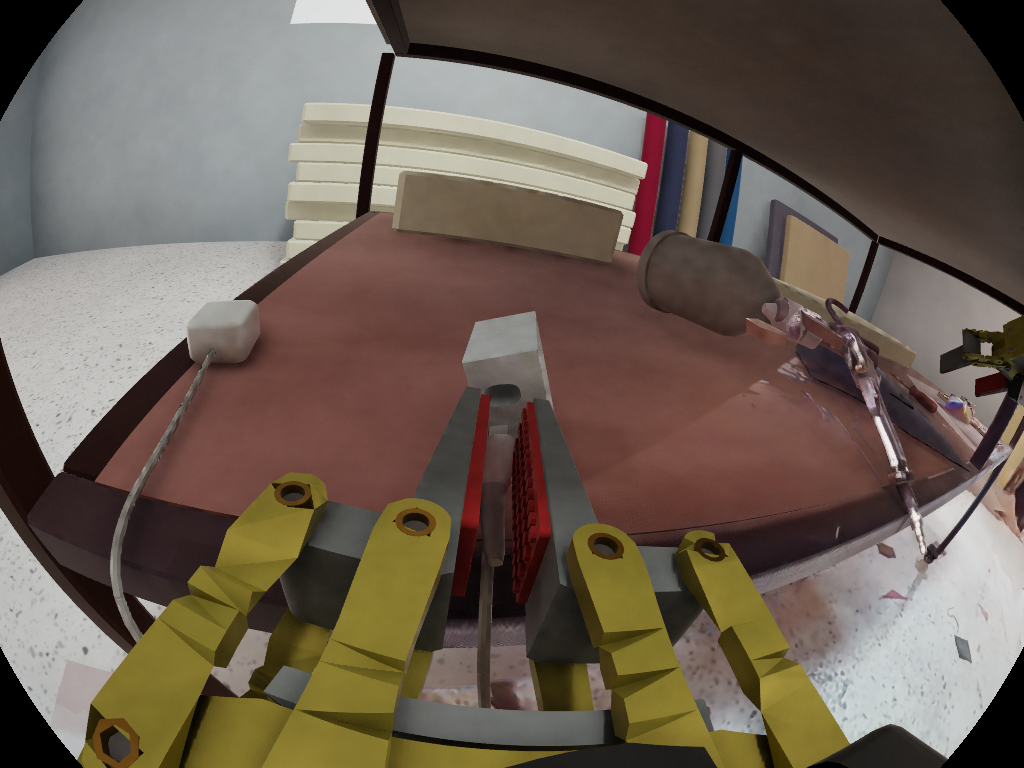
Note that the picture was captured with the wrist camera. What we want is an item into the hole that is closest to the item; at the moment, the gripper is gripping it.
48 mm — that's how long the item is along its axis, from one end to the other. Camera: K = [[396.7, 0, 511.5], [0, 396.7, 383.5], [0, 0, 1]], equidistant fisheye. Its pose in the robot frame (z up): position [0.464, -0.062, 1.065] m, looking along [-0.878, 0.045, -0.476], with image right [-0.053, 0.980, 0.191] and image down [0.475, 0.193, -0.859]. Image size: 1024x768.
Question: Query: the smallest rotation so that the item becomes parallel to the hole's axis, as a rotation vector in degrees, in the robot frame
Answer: [0, -5, -2]
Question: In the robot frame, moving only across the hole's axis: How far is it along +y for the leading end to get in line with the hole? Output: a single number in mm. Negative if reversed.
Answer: -1
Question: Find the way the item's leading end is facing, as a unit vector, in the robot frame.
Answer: [-0.99, -0.06, 0.09]
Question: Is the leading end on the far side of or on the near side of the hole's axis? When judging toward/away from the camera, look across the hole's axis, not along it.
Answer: Far side
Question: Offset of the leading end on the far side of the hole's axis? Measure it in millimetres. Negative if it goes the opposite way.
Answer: 6
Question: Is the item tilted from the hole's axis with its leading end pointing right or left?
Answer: Left
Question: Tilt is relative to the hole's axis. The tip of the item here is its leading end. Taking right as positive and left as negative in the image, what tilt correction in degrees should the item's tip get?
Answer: 1.6°
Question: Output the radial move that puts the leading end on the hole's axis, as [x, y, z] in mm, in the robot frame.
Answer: [0.0, -0.6, 5.6]
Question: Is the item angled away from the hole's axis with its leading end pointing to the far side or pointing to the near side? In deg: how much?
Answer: Near side, 5.2 degrees
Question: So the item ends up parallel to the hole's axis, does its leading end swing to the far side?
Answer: Yes
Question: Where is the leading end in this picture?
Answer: [499, 426]
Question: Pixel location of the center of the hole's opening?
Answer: [502, 395]
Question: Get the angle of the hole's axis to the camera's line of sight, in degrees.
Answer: 30.5 degrees
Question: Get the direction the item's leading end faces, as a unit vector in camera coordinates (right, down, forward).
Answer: [0.02, -0.56, 0.83]
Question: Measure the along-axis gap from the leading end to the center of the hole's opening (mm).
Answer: 11 mm
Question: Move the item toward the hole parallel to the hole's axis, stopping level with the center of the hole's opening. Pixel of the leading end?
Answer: [501, 409]
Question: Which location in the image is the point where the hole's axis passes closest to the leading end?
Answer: [500, 412]
